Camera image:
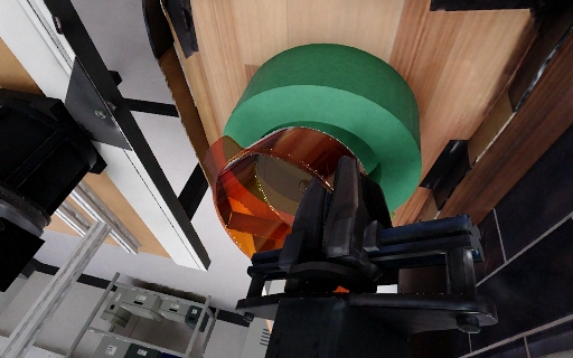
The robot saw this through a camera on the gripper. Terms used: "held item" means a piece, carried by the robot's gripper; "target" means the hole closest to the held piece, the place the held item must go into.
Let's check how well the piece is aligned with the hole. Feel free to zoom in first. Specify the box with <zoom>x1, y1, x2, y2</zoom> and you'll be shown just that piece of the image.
<zoom>220, 40, 440, 260</zoom>
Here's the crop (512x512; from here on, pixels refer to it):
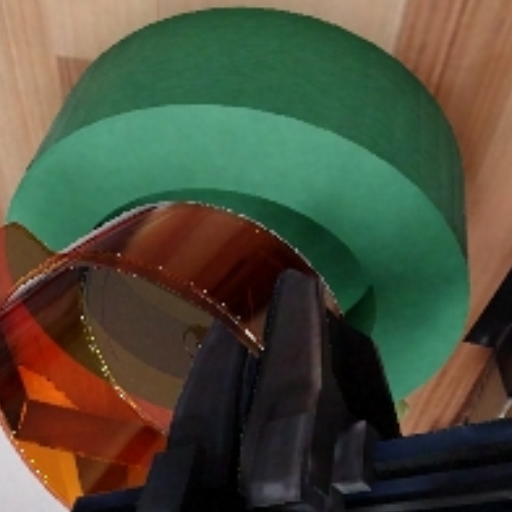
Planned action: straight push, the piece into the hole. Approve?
Not yet. Tilt the piece's back end 17° to the right and 15° away from the viewer, pivoting on its leading end. Shift the piece 1.4 mm to the right and 2.5 mm away from the viewer. Then guide it straight in.
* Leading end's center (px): (206,340)
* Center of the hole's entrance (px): (220,305)
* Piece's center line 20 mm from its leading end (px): (171,383)
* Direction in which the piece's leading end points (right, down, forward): [0.48, -0.49, 0.73]
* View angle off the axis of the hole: 50°
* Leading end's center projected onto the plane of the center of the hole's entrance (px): (216,299)
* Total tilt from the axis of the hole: 22°
